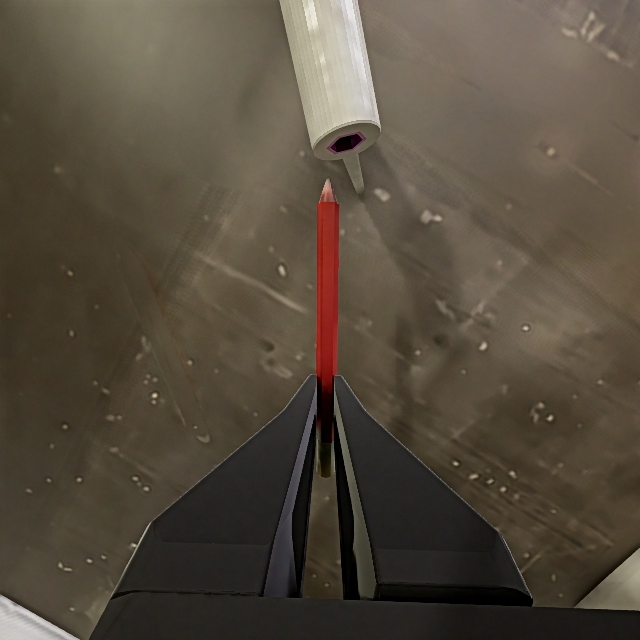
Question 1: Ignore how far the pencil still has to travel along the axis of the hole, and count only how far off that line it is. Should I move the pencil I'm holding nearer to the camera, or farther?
I should move it nearer.
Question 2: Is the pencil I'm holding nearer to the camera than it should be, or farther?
It's farther than it should be.
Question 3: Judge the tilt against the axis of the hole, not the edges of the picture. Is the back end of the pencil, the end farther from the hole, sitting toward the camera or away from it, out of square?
Toward the camera
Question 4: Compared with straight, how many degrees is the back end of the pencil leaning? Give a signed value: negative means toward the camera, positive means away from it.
-3°
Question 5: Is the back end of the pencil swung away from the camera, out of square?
No
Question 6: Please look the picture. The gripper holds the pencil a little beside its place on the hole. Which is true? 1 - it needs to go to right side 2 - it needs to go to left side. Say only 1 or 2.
1
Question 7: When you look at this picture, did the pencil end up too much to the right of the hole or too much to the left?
left
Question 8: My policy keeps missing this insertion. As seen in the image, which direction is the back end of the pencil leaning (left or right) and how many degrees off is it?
Left, 13 degrees
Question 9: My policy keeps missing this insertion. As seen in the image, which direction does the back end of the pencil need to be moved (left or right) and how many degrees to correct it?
Right, 13 degrees
